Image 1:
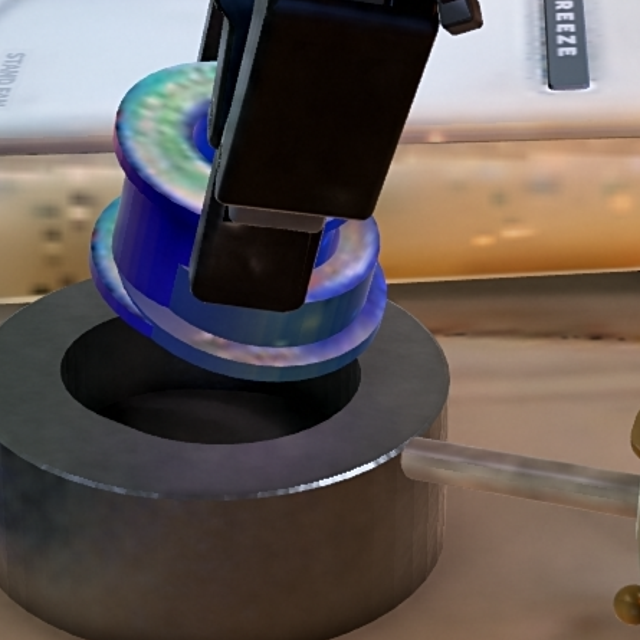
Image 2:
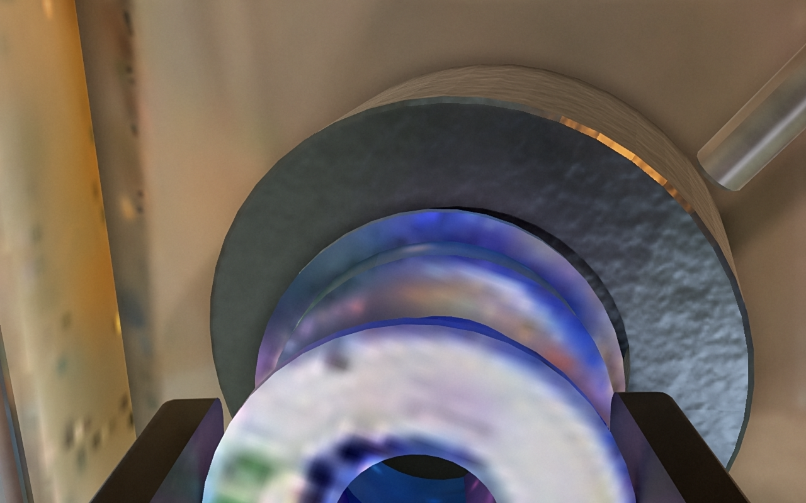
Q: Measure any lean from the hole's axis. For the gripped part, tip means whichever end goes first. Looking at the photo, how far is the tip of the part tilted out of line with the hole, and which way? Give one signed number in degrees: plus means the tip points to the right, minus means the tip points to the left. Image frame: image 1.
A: -12°
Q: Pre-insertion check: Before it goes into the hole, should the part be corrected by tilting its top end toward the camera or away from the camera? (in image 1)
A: Its top end should be tilted 13° away from the camera.
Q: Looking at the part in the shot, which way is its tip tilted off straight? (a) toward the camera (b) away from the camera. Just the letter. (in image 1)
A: b
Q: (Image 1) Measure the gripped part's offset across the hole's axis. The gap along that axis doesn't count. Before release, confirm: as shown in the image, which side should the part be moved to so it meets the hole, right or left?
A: Left
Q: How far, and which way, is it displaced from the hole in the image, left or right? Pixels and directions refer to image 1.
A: 5.1 mm right
